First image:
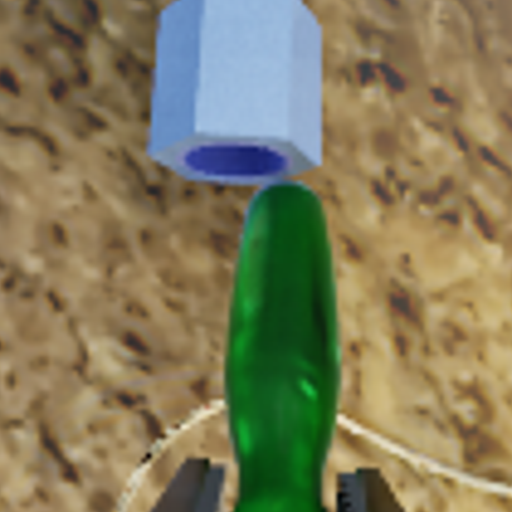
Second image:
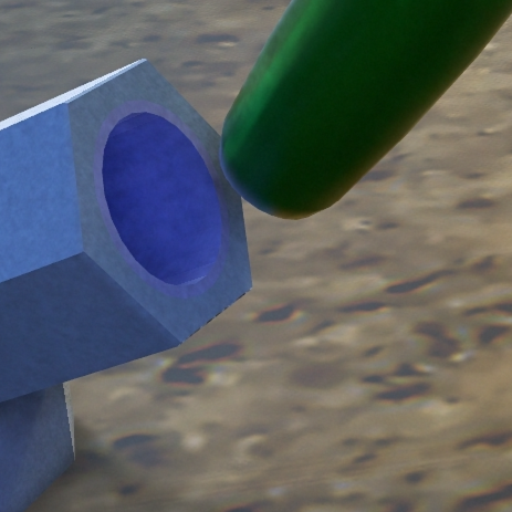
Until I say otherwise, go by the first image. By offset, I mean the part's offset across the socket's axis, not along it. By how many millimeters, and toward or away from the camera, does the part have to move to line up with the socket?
5.9 mm toward the camera.

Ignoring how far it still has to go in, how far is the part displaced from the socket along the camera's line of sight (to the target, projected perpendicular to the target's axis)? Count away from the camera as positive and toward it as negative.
+5.9 mm

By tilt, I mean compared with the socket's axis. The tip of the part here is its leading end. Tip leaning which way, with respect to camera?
Away from the camera.

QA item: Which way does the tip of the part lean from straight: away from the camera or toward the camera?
The tip leans 27° away from the camera.

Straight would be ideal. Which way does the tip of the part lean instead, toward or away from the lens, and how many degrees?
Away from the lens, 27°

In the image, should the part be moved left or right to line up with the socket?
Left

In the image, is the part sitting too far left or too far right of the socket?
Right
